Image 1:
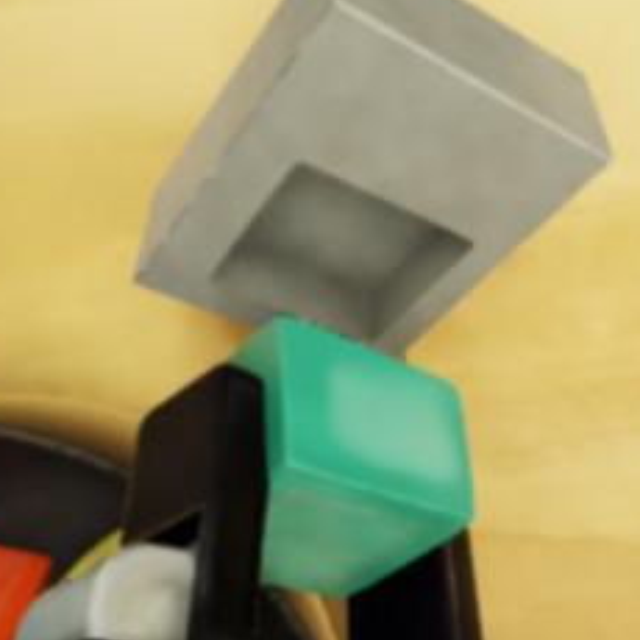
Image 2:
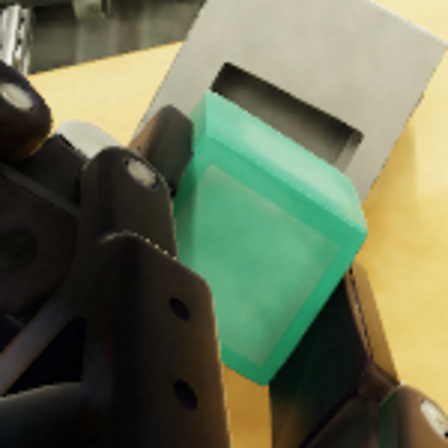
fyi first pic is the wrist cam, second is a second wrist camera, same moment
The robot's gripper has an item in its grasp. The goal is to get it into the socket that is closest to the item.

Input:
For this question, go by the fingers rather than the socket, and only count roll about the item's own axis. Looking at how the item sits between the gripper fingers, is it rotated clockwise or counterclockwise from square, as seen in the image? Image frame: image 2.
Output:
Counterclockwise

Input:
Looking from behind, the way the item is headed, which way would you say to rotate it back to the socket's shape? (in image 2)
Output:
Counterclockwise.

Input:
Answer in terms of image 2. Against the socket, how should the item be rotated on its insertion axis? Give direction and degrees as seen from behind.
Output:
Anticlockwise 6°

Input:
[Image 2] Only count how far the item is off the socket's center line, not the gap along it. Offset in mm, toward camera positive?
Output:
1 mm

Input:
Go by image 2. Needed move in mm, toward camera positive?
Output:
-1 mm

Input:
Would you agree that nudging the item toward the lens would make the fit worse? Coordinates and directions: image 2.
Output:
Yes

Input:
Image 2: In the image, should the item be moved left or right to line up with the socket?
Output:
Right

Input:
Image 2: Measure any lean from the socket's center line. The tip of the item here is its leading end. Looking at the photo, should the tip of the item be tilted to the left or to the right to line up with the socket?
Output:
To the right.

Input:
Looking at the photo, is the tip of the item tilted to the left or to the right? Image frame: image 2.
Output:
To the left.

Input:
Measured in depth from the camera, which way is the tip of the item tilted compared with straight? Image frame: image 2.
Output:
Toward the camera

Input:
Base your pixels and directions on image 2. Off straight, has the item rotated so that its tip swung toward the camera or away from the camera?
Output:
Toward the camera

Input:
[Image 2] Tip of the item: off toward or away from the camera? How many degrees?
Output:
Toward, 3°
